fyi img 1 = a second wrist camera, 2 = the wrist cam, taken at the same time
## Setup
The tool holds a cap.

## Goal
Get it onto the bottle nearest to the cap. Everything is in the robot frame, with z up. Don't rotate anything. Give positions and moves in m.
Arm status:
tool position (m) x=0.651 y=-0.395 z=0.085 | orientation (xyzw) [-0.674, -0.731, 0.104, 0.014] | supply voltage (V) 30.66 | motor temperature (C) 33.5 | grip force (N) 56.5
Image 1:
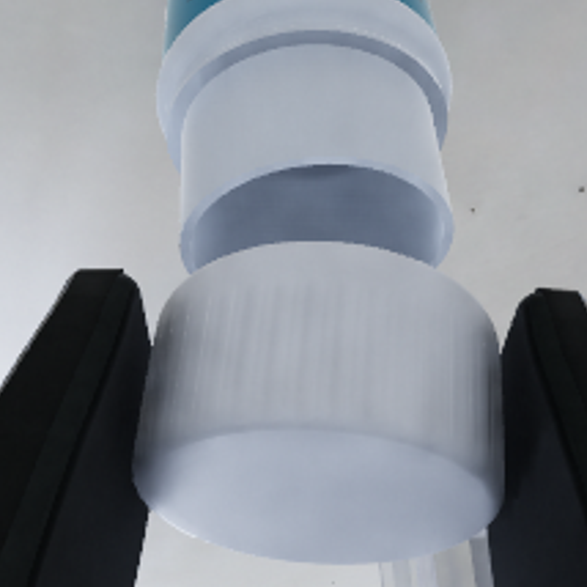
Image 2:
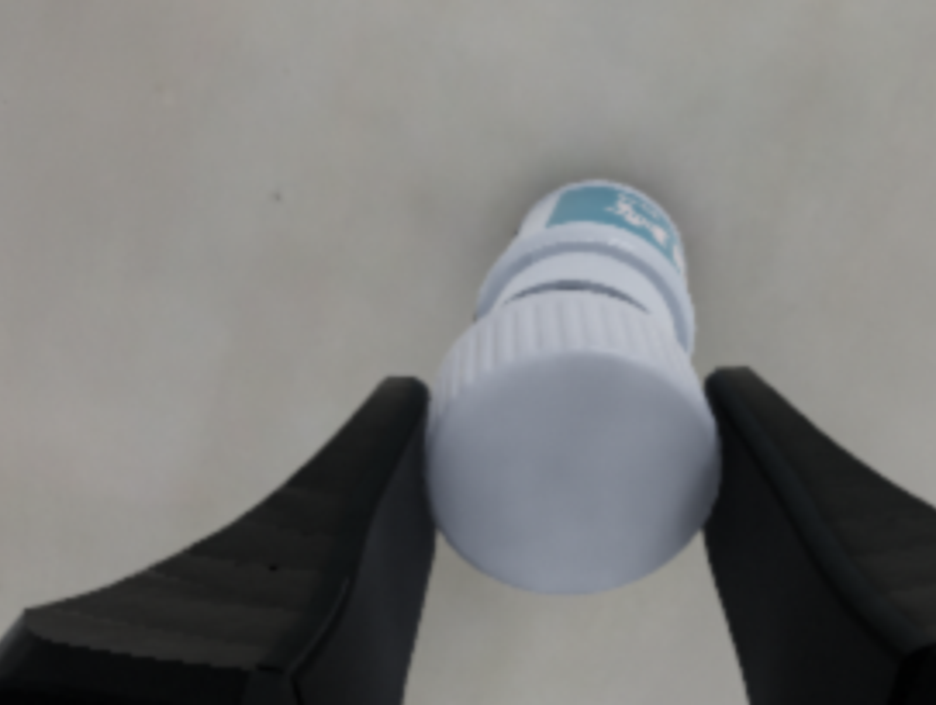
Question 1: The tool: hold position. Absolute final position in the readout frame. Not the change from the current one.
x=0.651 y=-0.395 z=0.085
